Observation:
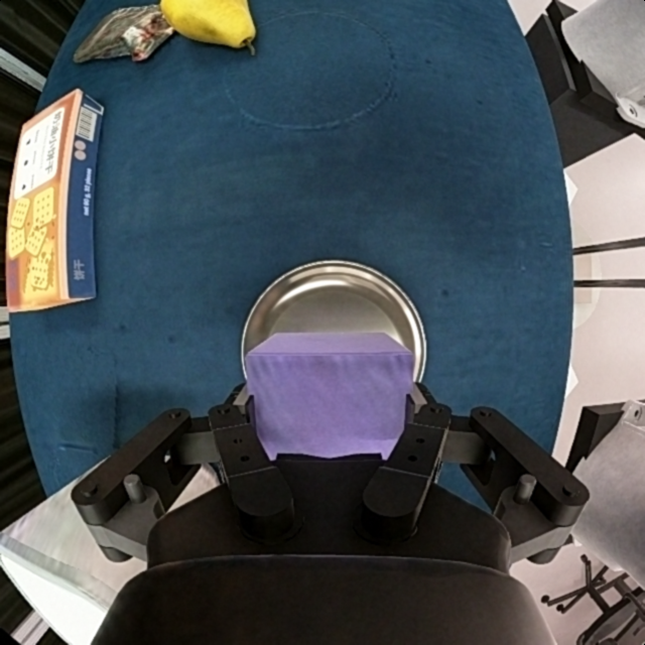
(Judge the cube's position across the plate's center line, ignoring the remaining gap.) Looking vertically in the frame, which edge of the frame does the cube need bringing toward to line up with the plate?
The top edge
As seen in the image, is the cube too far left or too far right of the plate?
Too far left
